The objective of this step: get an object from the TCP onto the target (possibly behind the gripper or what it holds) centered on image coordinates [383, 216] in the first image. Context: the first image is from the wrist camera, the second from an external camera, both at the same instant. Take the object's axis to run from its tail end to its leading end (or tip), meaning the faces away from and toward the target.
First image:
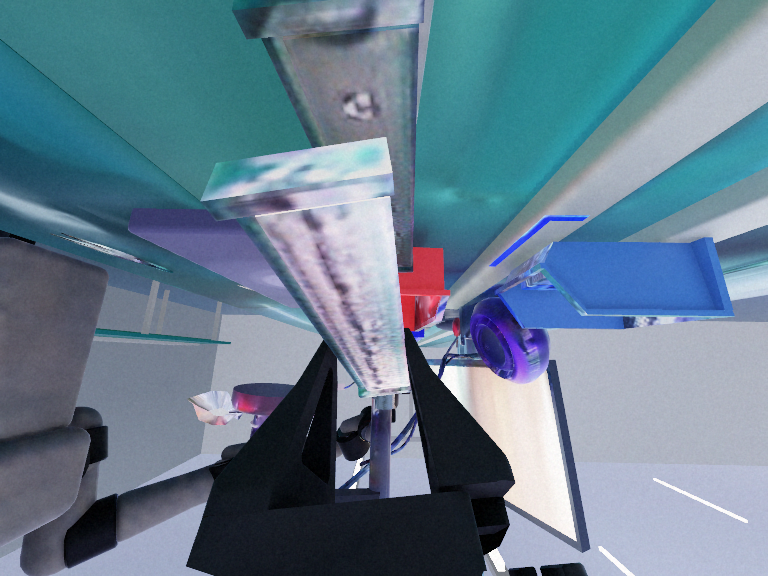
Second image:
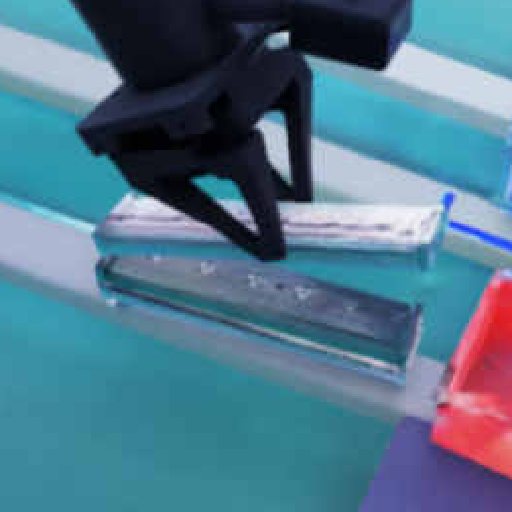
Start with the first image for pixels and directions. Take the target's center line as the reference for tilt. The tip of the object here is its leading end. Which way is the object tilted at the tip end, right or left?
Left
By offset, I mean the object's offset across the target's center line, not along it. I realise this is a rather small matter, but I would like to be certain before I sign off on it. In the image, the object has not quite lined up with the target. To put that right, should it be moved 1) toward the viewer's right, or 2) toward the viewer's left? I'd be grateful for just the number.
1
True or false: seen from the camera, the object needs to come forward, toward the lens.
True
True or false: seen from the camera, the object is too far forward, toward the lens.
False
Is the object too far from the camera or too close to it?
Too far from the camera, by 9 mm.
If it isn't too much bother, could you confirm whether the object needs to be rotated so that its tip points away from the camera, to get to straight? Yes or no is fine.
No
